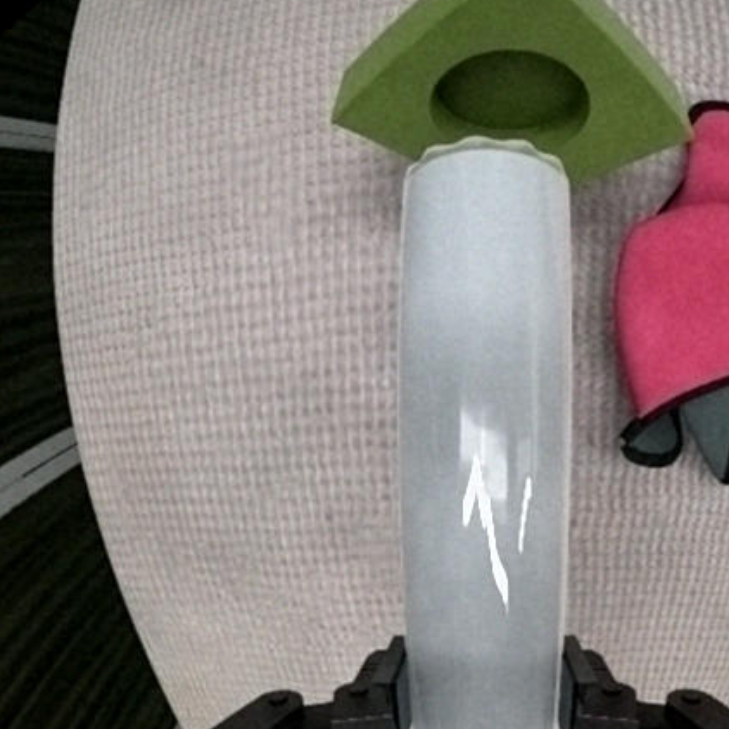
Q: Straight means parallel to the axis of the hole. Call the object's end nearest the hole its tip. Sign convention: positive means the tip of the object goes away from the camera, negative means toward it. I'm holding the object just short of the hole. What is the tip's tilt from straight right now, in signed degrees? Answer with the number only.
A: -14
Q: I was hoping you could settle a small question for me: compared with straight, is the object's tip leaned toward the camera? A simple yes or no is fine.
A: Yes
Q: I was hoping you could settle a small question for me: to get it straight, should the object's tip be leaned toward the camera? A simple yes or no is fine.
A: No
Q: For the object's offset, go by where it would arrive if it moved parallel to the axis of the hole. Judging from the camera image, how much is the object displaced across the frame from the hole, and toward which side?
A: 7.5 mm toward the left
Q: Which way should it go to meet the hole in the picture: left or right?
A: Right
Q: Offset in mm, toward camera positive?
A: 3.1 mm
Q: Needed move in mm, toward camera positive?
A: -3.1 mm
